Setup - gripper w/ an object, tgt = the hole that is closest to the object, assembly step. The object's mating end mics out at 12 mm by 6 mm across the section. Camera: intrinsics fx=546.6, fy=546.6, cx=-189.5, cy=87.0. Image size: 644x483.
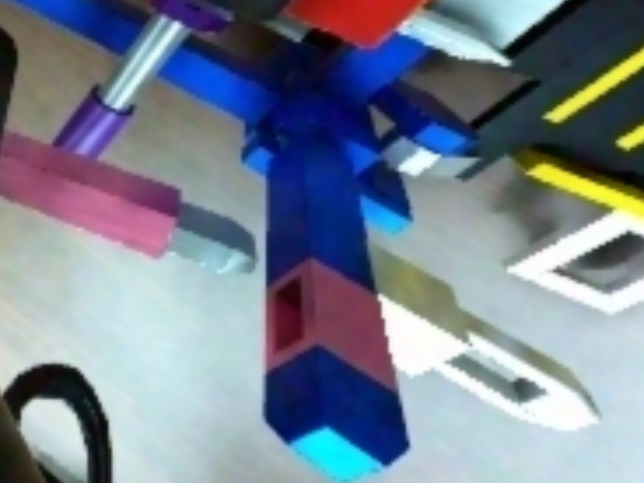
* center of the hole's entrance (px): (288, 314)
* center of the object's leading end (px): (252, 254)
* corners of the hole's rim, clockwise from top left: (275, 294), (301, 276), (303, 337), (274, 354)
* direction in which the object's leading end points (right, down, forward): [0.82, 0.30, -0.49]
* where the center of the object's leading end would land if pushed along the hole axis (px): (314, 292)
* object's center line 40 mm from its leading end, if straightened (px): (54, 134)
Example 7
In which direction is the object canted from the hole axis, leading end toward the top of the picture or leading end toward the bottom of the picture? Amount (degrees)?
up, 13.7°
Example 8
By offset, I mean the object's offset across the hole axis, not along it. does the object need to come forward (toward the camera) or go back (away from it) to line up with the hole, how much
back, 2.2 mm
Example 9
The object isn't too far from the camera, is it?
No, it isn't.
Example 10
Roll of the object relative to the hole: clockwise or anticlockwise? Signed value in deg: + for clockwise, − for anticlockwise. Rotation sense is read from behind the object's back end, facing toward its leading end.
-10.0
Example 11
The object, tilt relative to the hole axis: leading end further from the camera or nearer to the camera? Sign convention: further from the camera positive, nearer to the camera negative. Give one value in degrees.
-6.8
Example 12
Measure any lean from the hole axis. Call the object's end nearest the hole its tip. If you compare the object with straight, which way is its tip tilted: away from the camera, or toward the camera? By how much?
Toward the camera, 6.8 degrees
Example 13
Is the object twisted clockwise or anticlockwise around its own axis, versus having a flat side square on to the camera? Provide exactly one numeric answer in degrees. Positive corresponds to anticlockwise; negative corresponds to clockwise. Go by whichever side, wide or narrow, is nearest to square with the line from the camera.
-25.8
